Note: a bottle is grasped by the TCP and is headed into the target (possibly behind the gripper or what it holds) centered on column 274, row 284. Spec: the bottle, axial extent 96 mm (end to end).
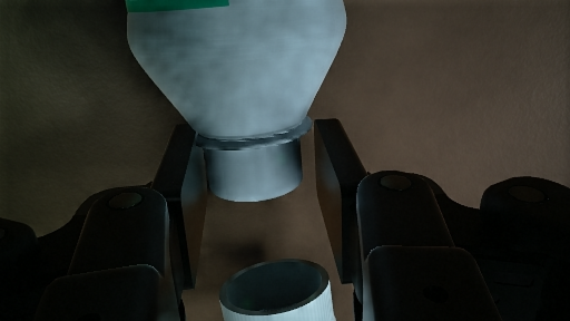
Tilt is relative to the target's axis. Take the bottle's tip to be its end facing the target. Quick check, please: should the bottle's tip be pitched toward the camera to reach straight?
Yes
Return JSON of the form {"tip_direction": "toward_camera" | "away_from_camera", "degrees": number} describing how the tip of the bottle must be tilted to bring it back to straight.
{"tip_direction": "toward_camera", "degrees": 8}
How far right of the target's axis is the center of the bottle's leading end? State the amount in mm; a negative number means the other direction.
0.1
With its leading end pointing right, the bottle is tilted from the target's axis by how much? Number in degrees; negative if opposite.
-3
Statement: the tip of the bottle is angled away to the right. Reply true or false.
false
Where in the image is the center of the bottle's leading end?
(256, 182)
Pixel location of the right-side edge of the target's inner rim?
(321, 275)
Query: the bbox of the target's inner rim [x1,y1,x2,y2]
[226, 261, 321, 311]
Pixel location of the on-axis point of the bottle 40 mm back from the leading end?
(237, 19)
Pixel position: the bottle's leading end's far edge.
(253, 165)
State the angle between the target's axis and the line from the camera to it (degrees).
62°
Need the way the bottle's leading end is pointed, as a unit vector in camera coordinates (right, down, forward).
[0.09, 0.93, 0.36]
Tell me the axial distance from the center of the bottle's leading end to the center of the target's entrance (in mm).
28.7 mm
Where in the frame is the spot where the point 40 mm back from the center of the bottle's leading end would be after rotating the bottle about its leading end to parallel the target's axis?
(228, 20)
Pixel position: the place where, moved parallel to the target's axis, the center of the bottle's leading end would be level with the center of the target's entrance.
(274, 283)
